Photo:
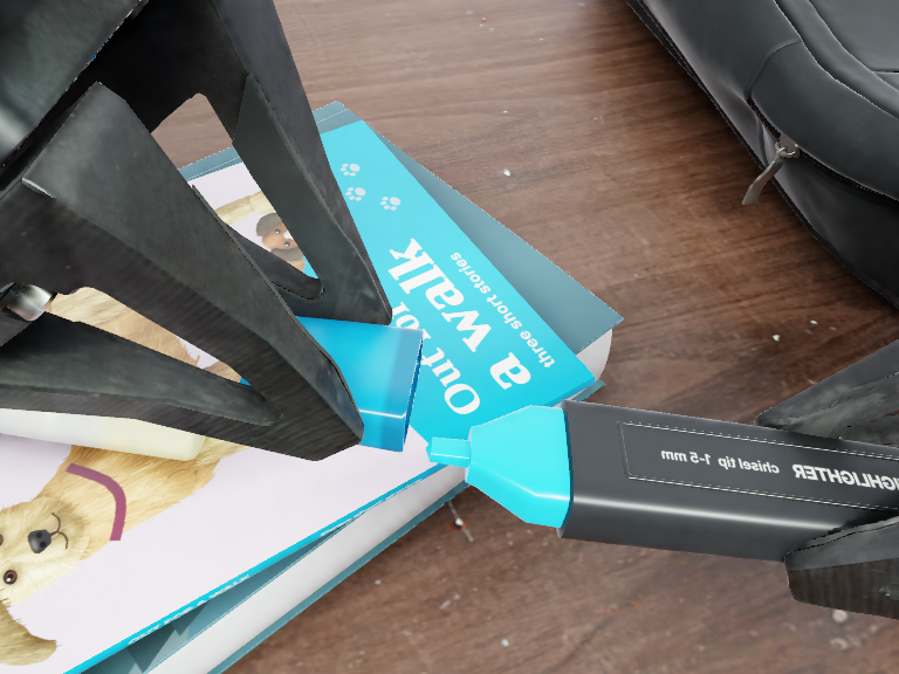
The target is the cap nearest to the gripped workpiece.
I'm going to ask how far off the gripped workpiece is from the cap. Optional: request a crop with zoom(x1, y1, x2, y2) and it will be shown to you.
zoom(270, 220, 690, 640)
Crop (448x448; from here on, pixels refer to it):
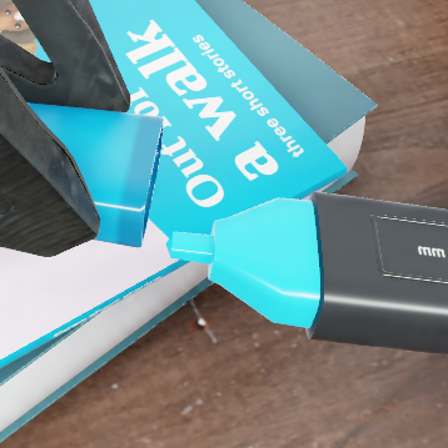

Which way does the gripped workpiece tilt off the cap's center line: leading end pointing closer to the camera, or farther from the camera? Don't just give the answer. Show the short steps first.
Leading end at (165, 243)
30 mm back along its center line: (336, 265)
If it were straight, that would be at (339, 269)
The difference has a component of 2.7 px farther from the camera
At about 0.95 px/mm, that's 2.7 / 0.95 = 2.8 mm
Its tail end leans asin(2.8 / 30) = 5° that way, so its leading end points closer to the camera
Answer: Closer

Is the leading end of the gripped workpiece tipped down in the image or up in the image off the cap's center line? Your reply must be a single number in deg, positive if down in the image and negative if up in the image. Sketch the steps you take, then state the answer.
Leading end at (165, 243)
30 mm back along its center line: (336, 265)
If it were straight, that would be at (339, 269)
The difference has a component of 3.1 px up in the image
At about 5.84 px/mm, that's 3.1 / 5.84 = 0.5 mm
Its tail end leans asin(0.5 / 30) = 1° that way, so its leading end points down in the image
Answer: 1
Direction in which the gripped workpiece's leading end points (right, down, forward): [-0.99, -0.13, -0.07]
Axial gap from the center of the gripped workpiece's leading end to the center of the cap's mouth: 4.5 mm
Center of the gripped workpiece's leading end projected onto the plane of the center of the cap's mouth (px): (139, 240)
